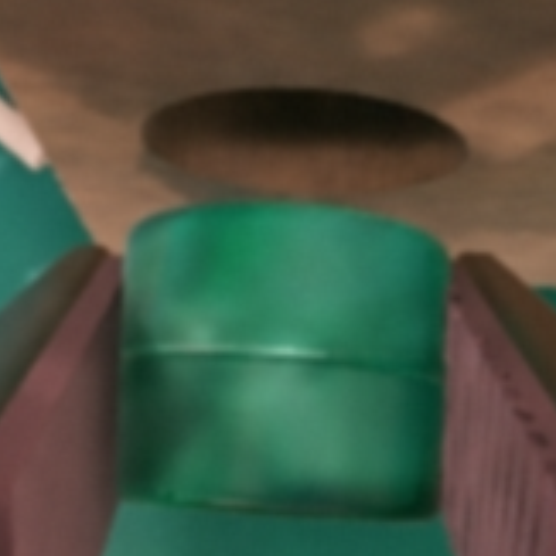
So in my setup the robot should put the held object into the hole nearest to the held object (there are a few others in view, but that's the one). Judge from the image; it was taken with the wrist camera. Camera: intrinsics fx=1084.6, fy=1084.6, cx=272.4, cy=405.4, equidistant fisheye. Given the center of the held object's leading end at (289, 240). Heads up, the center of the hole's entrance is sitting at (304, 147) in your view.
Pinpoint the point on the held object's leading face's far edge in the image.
(288, 272)
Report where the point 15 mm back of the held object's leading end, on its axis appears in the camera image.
(278, 393)
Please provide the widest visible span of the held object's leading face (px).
323
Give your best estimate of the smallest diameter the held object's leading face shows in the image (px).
74
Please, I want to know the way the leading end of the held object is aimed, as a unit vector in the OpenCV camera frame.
[0.07, -0.99, 0.08]
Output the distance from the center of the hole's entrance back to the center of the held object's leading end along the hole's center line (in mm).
10.6
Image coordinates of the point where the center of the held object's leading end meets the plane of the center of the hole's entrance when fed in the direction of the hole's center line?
(295, 137)
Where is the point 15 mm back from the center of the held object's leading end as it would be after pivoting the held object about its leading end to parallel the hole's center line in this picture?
(280, 393)
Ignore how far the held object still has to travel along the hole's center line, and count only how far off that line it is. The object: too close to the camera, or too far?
Too close
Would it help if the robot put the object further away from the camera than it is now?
Yes
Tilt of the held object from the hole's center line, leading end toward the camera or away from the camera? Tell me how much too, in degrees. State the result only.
0°
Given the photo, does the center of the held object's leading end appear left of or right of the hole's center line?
Left
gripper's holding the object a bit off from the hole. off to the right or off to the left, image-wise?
to the left
